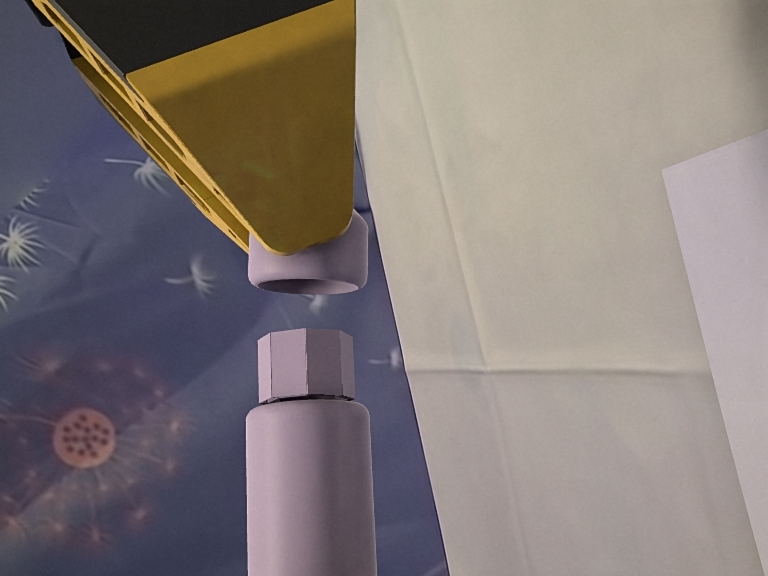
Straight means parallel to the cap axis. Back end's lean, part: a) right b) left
a

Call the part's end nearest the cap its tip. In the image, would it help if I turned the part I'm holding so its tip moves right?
Yes

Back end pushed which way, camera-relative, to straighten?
Away from the camera.
